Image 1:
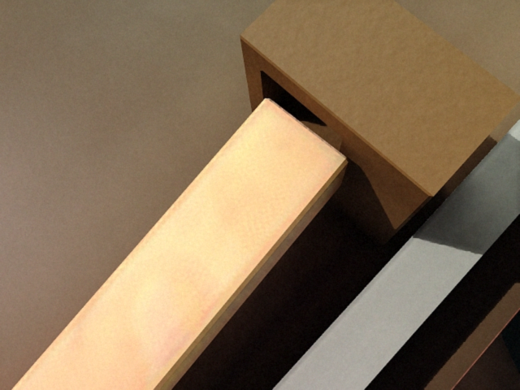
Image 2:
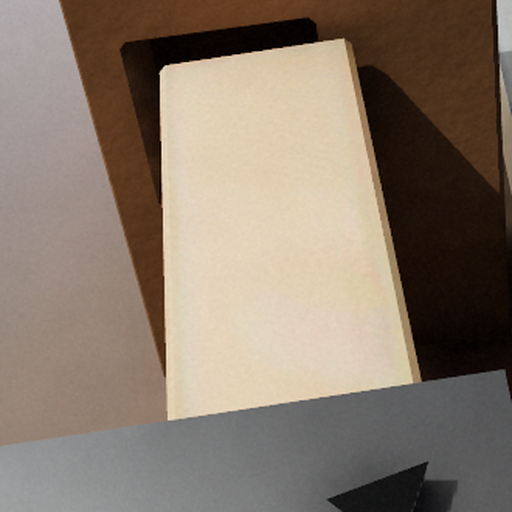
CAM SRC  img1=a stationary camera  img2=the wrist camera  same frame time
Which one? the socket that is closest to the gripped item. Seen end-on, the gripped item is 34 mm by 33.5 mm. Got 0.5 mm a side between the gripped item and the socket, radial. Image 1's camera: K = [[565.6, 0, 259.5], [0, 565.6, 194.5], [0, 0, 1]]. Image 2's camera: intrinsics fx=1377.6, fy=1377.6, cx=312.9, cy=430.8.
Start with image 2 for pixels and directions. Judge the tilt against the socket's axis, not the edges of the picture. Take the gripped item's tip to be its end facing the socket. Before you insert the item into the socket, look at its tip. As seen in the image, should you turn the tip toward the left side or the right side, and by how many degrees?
The right side, 4 degrees
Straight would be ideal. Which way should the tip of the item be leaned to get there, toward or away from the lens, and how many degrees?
Away from the lens, 2°
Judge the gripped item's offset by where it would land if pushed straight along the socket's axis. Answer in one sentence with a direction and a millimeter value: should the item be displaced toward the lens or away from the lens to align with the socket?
It should be displaced 1 mm toward the lens.
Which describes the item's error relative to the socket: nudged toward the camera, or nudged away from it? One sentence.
It's nudged away from the camera.
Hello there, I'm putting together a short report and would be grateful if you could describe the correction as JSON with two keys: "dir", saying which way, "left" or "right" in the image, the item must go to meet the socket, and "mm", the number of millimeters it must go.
{"dir": "left", "mm": 6}
